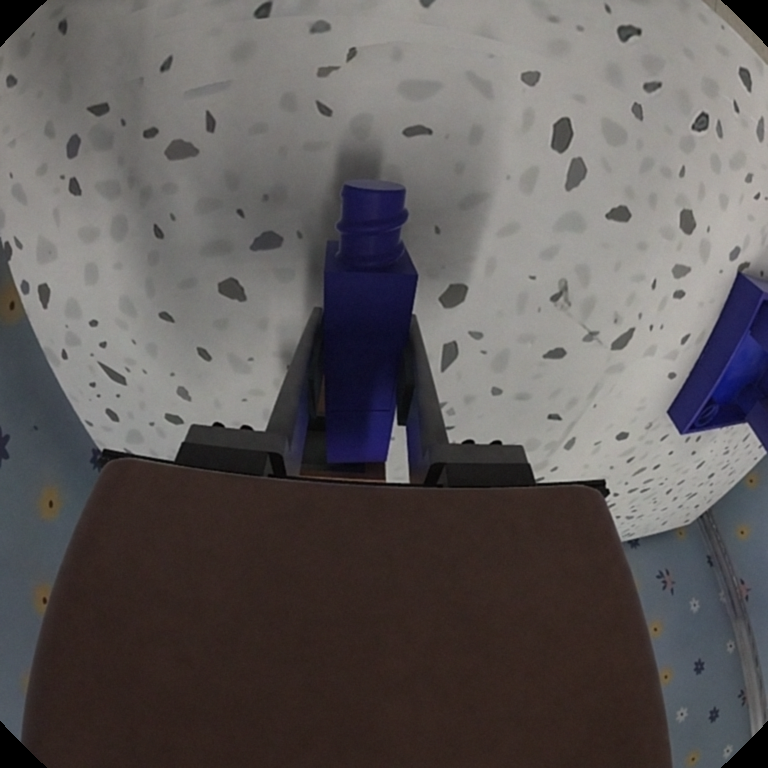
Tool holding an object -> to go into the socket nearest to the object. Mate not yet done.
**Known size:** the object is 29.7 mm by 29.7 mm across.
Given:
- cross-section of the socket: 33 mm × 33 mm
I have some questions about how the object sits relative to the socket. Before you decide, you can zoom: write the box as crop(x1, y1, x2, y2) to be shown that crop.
crop(200, 240, 520, 560)
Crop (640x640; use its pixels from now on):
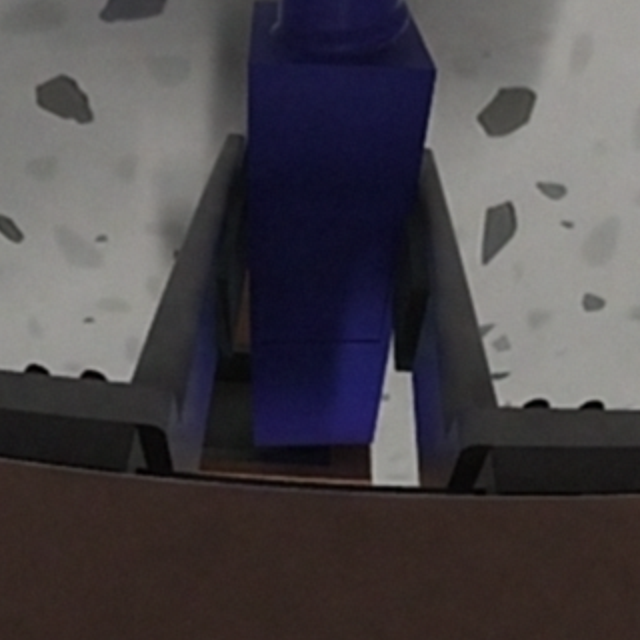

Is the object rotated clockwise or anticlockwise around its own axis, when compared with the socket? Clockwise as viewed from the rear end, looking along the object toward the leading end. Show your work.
Across its leading end, its midline runs from (254, 399) to (366, 397)
Matched to the socket, that would run from (254, 395) to (366, 401)
So it's rolled about 5° anticlockwise
Final answer: Anticlockwise

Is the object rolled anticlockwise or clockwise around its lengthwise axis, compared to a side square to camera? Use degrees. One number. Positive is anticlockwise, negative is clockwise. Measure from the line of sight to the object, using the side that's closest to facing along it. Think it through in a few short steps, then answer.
Across its leading end, its midline runs from (254, 399) to (366, 397)
Square to the camera, that would run from (254, 394) to (366, 401)
So it's rolled about 6° anticlockwise
Final answer: 6

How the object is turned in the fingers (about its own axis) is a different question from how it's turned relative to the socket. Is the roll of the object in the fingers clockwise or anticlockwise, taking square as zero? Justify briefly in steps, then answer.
Across its leading end, its midline runs from (254, 399) to (366, 397)
Square in the fingers, that would run from (254, 394) to (366, 401)
So it's rolled about 6° anticlockwise
Final answer: Anticlockwise
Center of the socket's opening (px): (256, 399)
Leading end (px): (310, 398)
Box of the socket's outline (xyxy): [186, 350, 319, 454]
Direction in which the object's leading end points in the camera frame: [-0.10, 0.74, 0.67]
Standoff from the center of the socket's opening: 1.9 mm
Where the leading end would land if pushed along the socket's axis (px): (310, 403)
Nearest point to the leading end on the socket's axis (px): (256, 395)
